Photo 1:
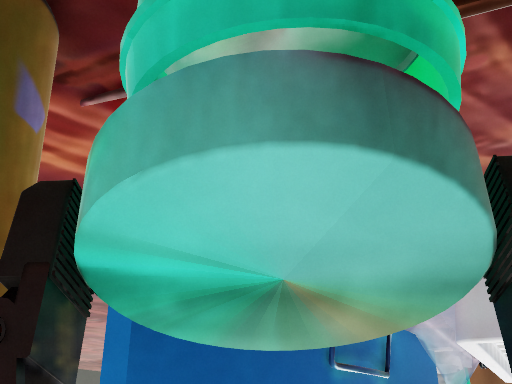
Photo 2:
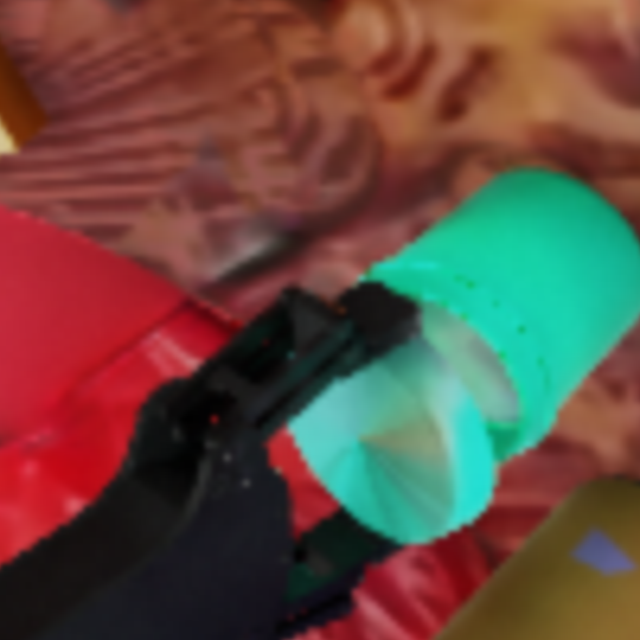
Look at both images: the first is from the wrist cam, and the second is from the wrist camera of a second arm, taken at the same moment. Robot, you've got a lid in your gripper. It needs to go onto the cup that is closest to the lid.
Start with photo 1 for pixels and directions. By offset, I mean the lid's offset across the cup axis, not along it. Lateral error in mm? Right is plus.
-2.6 mm
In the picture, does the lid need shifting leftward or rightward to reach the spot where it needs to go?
It needs shifting rightward.
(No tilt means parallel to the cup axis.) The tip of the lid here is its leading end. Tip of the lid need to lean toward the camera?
Yes
